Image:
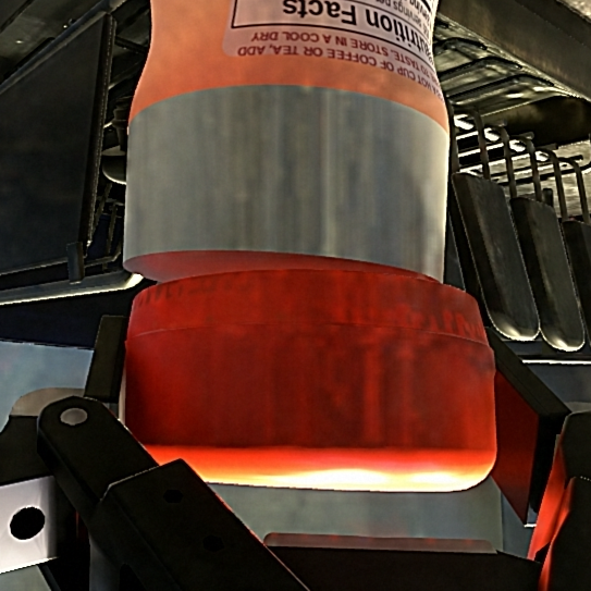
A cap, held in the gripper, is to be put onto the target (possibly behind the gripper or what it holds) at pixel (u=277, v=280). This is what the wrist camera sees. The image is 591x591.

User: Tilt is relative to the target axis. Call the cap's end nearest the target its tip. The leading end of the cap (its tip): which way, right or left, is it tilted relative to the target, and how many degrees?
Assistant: Left, 3°

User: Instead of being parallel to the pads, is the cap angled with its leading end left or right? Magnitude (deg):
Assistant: 1° right

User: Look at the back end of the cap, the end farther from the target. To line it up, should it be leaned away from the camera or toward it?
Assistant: Away

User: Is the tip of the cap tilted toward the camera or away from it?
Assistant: away

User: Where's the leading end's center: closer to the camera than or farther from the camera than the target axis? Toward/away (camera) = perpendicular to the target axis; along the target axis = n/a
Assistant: Farther

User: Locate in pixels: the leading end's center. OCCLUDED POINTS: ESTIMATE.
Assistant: [299, 307]

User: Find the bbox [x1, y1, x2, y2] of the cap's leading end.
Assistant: [132, 267, 477, 333]

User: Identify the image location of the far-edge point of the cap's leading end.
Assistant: [296, 333]

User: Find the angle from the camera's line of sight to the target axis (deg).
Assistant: 82

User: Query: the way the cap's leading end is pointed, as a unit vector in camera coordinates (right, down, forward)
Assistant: [0.04, -0.93, 0.36]

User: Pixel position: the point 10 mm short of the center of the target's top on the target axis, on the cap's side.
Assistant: [275, 328]

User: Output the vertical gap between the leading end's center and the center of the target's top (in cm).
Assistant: 0.5

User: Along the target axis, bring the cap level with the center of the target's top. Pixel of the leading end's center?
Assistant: [299, 285]
